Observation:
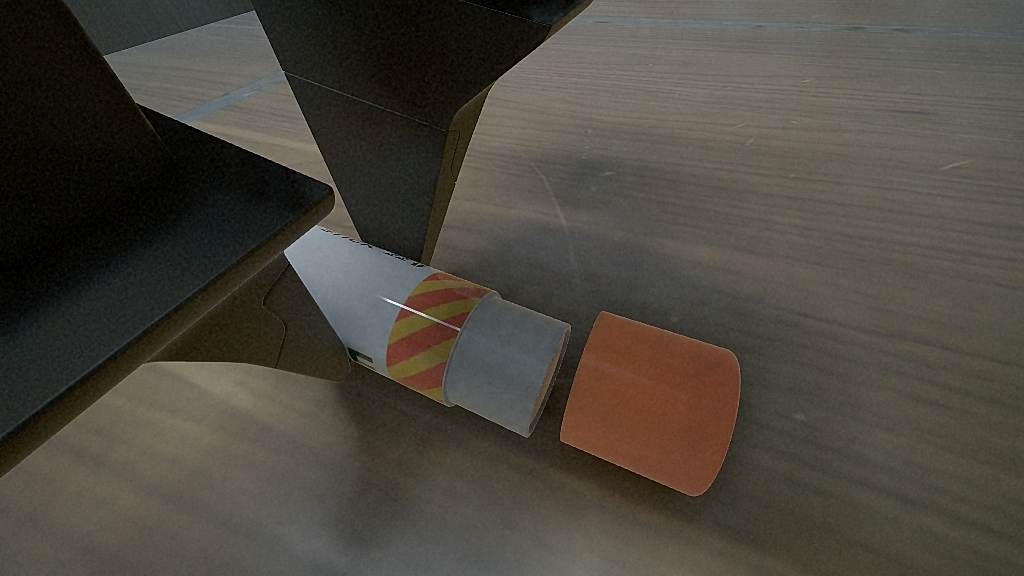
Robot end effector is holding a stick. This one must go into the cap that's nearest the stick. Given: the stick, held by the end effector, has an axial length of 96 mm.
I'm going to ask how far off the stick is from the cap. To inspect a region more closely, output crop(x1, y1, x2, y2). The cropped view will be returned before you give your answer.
crop(190, 90, 650, 550)
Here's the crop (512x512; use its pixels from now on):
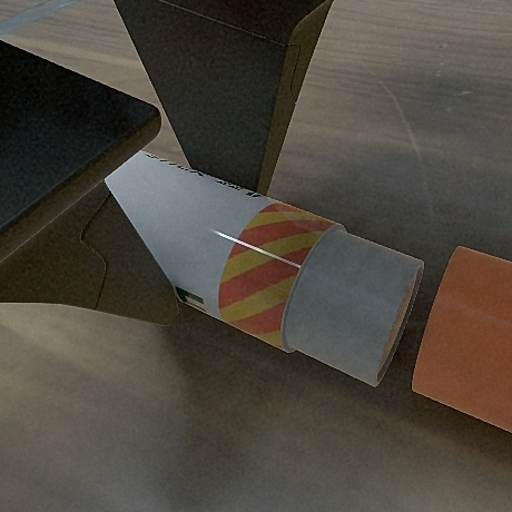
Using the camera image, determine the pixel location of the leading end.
(401, 322)
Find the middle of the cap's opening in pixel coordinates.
(437, 316)
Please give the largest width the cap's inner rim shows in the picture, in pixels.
141 px
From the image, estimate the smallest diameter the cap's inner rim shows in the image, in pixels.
13 px
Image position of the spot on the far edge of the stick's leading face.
(406, 323)
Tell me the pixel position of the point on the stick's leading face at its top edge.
(424, 261)
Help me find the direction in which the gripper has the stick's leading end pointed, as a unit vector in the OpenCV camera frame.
[0.91, 0.33, -0.27]
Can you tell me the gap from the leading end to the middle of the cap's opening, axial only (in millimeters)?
6 mm
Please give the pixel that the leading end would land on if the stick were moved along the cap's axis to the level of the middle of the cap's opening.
(431, 334)
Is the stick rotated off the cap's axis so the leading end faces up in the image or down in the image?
down
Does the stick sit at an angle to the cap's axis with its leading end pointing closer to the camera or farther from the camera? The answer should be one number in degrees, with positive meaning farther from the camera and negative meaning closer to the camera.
4
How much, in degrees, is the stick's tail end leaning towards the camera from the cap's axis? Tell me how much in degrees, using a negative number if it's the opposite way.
4
